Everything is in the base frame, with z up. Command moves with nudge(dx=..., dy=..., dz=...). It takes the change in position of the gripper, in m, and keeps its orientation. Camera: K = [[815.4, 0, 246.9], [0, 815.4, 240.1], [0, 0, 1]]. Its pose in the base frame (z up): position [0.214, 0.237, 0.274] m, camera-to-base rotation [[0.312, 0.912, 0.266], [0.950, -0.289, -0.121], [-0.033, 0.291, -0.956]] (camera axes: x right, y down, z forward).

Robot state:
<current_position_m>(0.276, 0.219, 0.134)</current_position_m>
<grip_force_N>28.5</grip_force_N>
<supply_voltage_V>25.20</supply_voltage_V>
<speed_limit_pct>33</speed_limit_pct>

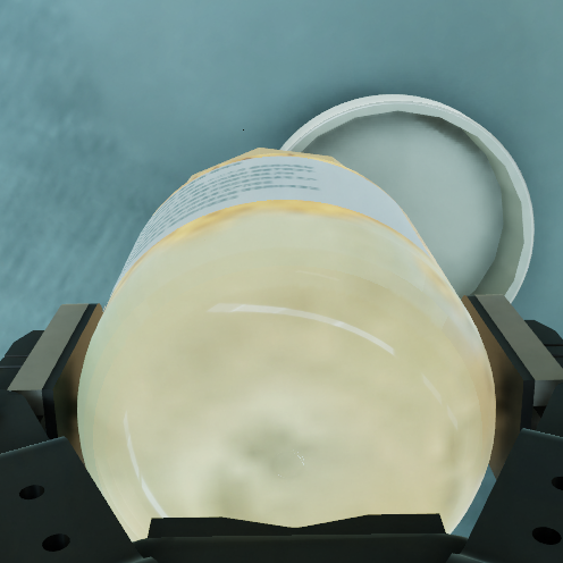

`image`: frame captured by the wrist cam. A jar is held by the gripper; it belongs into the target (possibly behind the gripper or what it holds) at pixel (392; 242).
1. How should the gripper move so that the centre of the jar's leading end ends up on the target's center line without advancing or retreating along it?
nudge(dx=0.004, dy=0.029, dz=0.000)
